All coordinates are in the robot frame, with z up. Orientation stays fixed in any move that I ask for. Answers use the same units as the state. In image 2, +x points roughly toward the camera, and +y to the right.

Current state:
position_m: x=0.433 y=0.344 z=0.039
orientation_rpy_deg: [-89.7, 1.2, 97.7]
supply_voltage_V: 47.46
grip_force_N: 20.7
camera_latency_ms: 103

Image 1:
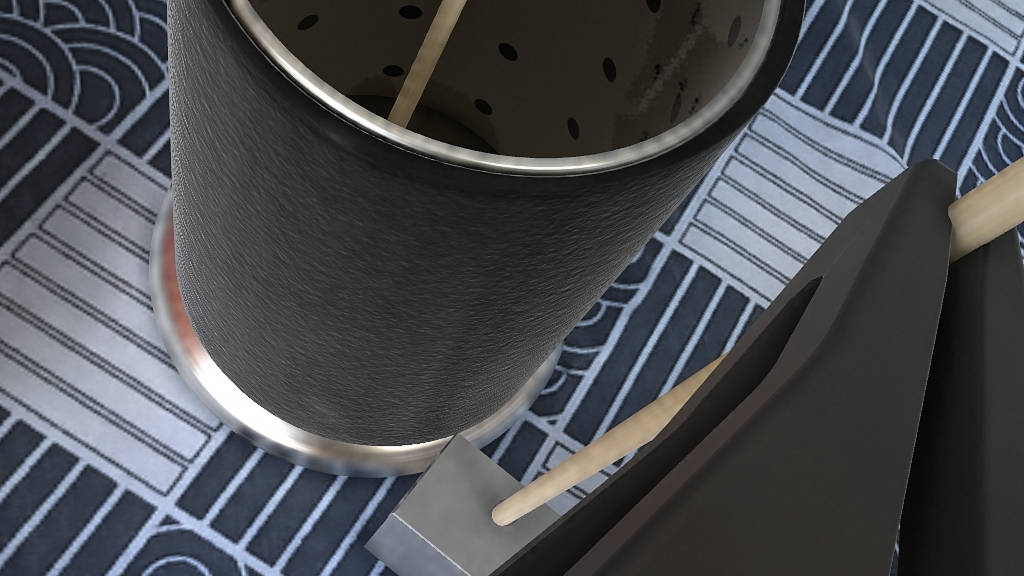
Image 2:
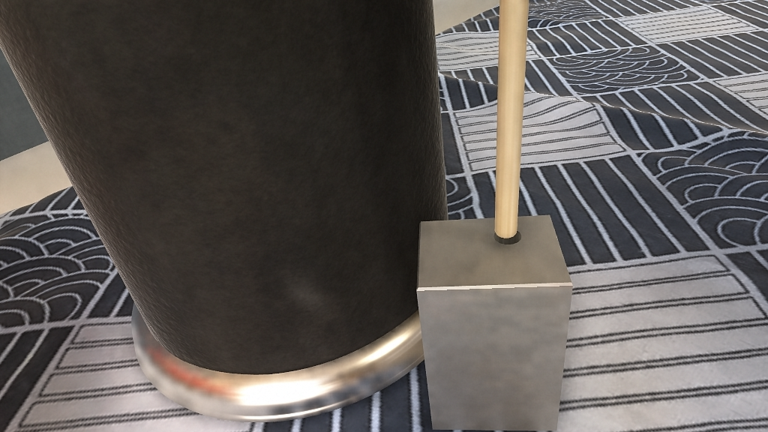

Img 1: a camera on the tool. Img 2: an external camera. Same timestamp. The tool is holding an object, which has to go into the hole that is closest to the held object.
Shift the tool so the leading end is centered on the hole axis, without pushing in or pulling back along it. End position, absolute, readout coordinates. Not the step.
x=0.431 y=0.345 z=0.039
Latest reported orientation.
[-89.7, 1.2, 97.7]
